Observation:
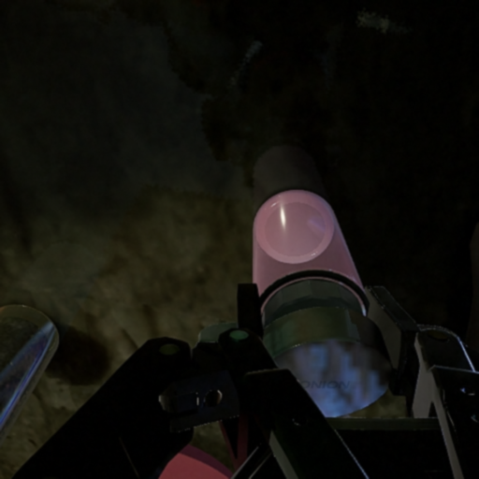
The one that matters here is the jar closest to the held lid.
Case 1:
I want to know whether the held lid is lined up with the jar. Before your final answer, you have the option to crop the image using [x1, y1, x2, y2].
[249, 220, 479, 450]
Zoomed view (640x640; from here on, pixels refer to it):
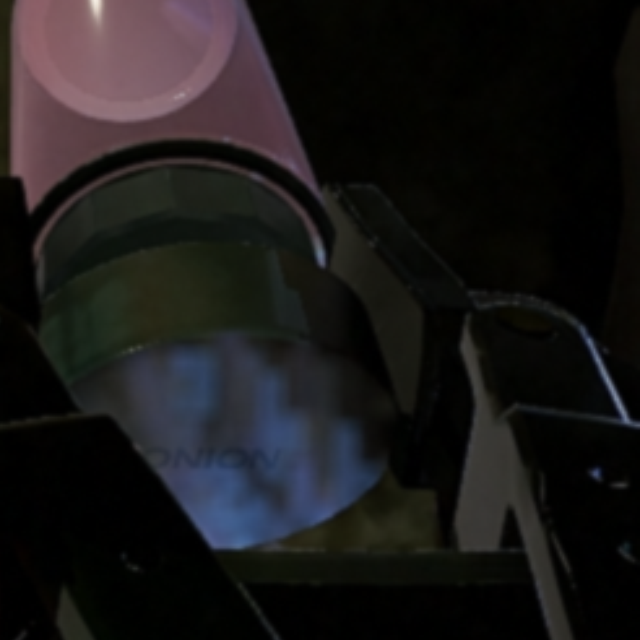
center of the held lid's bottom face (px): [190, 363]
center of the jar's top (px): [184, 332]
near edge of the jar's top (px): [161, 209]
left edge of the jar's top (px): [36, 355]
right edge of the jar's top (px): [337, 308]
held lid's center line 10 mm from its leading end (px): [203, 435]
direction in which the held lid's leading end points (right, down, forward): [-0.02, -0.63, 0.78]
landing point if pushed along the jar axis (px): [184, 333]
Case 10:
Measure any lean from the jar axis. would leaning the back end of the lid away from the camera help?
no
